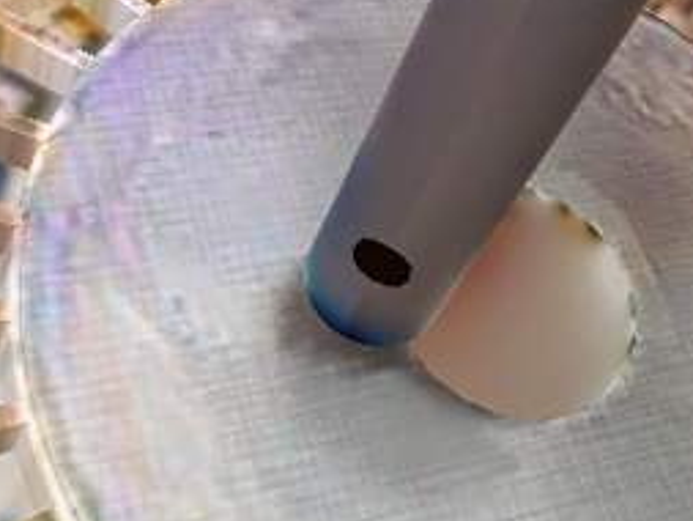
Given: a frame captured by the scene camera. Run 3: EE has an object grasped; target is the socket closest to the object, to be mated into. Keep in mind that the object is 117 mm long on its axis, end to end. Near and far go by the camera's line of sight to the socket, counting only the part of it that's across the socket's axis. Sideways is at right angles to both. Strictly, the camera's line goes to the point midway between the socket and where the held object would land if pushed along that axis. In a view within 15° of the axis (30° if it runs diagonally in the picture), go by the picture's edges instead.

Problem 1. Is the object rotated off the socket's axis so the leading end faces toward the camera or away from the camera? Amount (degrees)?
0°
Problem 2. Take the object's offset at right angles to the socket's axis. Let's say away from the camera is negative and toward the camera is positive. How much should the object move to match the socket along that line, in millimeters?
-9 mm
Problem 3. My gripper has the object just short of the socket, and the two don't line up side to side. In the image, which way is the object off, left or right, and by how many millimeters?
Left, 12 mm
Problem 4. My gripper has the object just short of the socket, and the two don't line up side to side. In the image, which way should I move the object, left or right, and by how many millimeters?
Right, 12 mm
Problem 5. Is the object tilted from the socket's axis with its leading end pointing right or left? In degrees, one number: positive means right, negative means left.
+1
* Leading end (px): (372, 283)
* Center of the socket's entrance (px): (514, 293)
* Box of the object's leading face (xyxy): [302, 222, 440, 348]
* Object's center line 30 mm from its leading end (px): (474, 105)
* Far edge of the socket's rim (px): (570, 206)
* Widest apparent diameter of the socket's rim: 270 px
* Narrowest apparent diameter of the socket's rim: 217 px
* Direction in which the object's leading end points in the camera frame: [-0.33, 0.58, 0.75]
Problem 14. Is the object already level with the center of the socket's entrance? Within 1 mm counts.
Yes
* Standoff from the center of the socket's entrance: 0.0 cm
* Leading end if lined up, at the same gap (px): (515, 291)
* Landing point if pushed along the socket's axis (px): (371, 284)
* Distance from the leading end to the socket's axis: 1.5 cm
